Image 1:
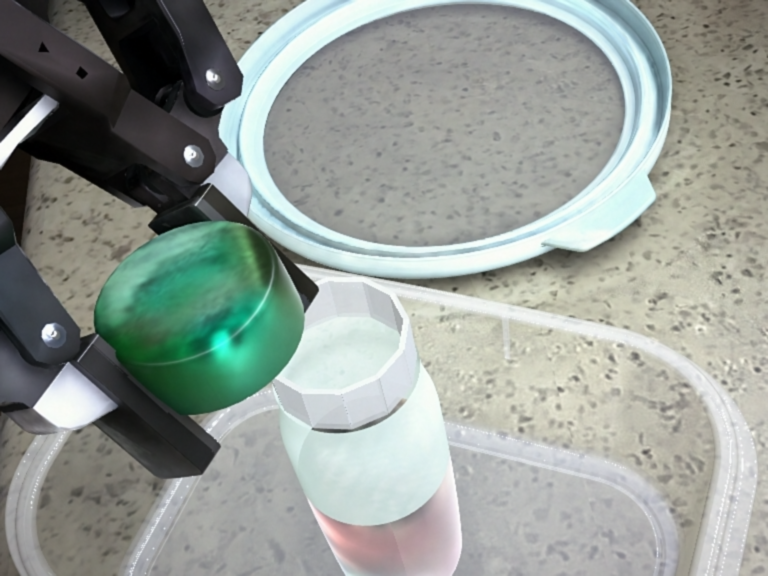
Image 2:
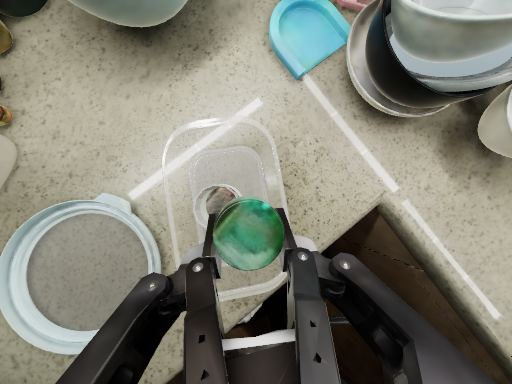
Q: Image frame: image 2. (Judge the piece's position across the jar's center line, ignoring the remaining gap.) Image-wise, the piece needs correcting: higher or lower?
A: Higher
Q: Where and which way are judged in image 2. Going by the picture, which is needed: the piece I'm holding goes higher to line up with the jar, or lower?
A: higher
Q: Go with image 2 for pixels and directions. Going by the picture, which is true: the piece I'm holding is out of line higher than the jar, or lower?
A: lower
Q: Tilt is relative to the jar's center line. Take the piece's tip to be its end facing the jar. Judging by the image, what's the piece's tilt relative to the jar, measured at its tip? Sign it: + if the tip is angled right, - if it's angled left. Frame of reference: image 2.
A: -2°
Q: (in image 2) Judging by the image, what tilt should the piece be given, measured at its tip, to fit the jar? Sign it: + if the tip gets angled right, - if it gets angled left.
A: 2°
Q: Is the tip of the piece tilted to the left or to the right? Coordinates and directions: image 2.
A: The tip is tilted to the left.
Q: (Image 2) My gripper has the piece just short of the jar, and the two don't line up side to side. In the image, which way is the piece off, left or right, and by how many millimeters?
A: Right, 23.8 mm
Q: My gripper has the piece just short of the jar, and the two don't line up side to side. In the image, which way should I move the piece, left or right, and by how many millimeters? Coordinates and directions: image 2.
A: Left, 23.8 mm
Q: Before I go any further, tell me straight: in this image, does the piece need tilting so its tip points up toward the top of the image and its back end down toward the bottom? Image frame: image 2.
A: No
